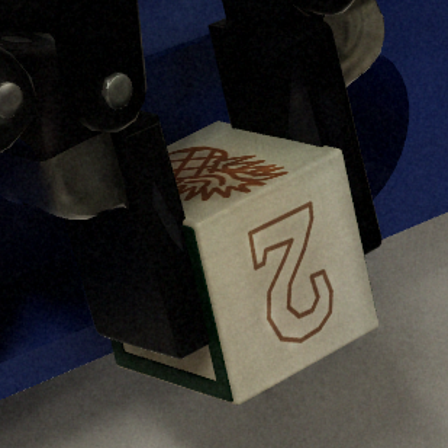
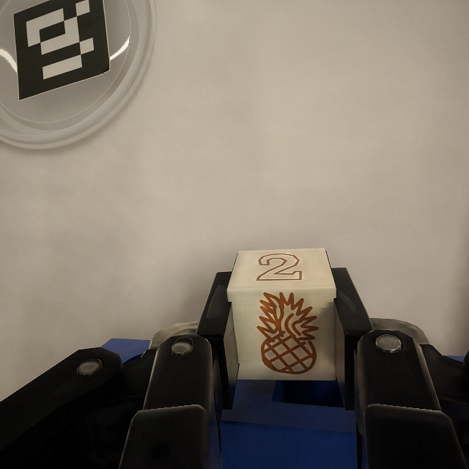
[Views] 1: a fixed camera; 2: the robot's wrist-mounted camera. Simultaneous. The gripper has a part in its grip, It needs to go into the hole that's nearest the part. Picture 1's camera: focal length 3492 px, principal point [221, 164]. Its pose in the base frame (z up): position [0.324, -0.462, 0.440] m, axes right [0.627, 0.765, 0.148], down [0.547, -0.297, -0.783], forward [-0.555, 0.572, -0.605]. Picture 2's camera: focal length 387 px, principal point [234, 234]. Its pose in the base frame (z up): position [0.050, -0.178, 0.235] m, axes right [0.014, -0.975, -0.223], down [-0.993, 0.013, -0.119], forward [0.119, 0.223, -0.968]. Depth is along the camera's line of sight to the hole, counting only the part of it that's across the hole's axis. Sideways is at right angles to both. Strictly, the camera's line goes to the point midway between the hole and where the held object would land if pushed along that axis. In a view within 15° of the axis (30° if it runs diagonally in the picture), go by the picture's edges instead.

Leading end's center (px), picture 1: [167, 242]
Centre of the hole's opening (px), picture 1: [68, 245]
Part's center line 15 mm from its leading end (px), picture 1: [228, 259]
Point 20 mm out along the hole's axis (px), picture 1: [150, 290]
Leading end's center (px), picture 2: [284, 350]
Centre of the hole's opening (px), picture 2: [324, 378]
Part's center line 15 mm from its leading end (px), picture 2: [282, 309]
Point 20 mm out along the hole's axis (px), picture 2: [324, 318]
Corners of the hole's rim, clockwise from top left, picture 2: [281, 354], [369, 359], [382, 410], [271, 401]
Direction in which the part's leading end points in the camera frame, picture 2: [0.08, 0.95, 0.31]
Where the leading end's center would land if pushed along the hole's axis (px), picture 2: [285, 374]
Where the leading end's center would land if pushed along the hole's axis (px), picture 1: [132, 224]
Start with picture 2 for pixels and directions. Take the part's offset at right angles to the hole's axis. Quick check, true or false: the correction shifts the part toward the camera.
True
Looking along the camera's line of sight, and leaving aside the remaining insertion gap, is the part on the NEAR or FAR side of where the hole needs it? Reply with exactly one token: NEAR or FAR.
FAR
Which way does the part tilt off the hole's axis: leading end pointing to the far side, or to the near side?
Far side
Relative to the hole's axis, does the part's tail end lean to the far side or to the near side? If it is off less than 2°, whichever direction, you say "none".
Near side
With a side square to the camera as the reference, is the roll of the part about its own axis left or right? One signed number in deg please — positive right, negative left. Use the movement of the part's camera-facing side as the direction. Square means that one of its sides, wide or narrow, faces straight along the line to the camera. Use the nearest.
-1
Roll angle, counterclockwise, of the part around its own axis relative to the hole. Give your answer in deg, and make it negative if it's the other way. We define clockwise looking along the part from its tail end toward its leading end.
5
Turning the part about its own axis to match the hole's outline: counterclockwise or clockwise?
Clockwise
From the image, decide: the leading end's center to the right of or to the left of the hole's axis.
Left
